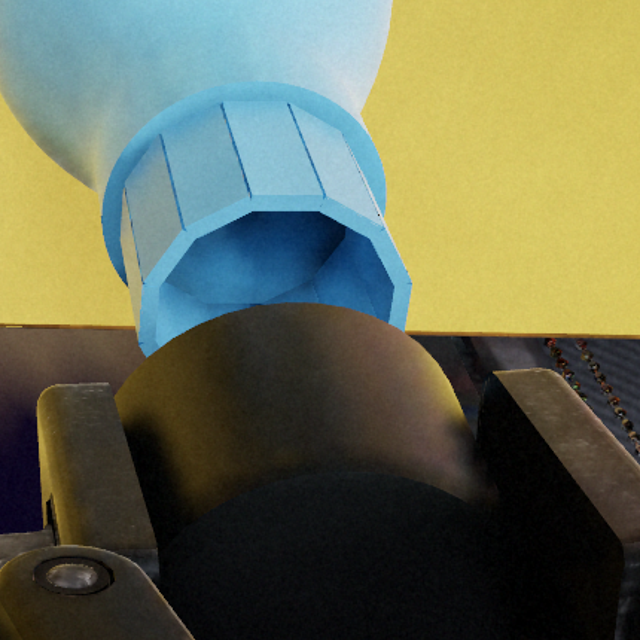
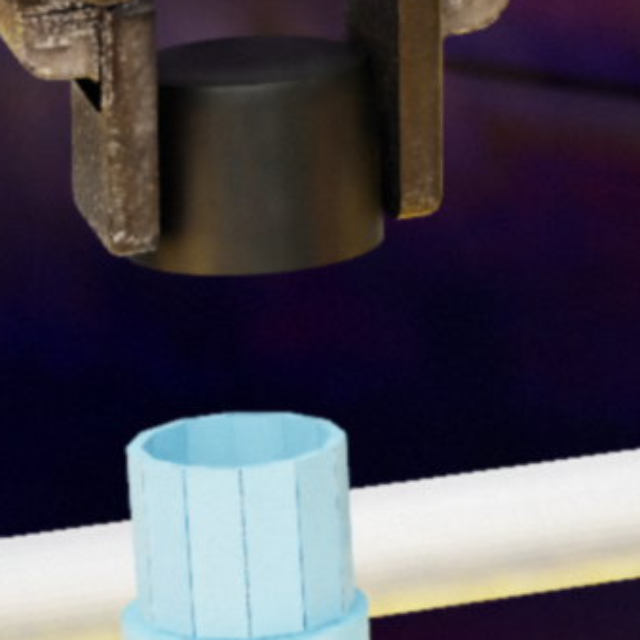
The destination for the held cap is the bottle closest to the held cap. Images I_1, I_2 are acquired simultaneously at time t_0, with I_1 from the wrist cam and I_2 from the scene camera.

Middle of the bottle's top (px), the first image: [274, 314]
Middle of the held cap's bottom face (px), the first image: [275, 457]
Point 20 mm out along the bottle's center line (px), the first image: [304, 412]
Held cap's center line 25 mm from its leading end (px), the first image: [323, 620]
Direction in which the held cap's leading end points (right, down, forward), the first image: [0.00, -0.53, 0.85]
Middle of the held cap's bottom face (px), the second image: [254, 244]
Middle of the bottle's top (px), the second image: [236, 439]
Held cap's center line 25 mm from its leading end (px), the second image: [242, 75]
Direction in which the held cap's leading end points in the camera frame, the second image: [0.06, 0.97, 0.25]
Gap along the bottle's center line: 28.8 mm
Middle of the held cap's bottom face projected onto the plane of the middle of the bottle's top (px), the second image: [266, 436]
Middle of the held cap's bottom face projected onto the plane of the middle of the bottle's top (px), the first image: [235, 311]
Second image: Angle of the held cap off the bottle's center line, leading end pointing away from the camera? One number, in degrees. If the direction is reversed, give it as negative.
0
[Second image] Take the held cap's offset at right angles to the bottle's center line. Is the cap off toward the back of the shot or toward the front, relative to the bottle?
Toward the back
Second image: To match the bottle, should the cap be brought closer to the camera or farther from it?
Closer
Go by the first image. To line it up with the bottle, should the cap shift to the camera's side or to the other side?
the other side
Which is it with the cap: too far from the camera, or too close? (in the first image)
Too close to the camera, 1.8 mm.
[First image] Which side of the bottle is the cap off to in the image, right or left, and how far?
Left, 4.1 mm
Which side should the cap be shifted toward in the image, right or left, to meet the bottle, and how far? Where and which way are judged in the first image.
Right, 4.1 mm
